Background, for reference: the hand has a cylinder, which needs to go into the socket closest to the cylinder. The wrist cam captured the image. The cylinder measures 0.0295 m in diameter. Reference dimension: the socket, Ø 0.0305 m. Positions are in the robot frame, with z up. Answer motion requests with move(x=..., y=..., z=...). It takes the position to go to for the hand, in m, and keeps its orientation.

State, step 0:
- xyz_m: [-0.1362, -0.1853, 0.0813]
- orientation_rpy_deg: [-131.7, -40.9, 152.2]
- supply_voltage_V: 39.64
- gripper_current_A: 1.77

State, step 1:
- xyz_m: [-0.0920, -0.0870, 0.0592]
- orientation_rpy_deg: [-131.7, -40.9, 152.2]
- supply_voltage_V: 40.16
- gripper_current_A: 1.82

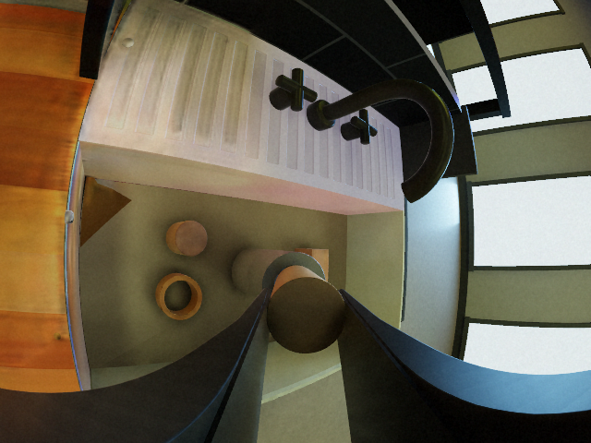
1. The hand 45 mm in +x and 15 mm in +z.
move(x=-0.0470, y=-0.0870, z=0.0742)
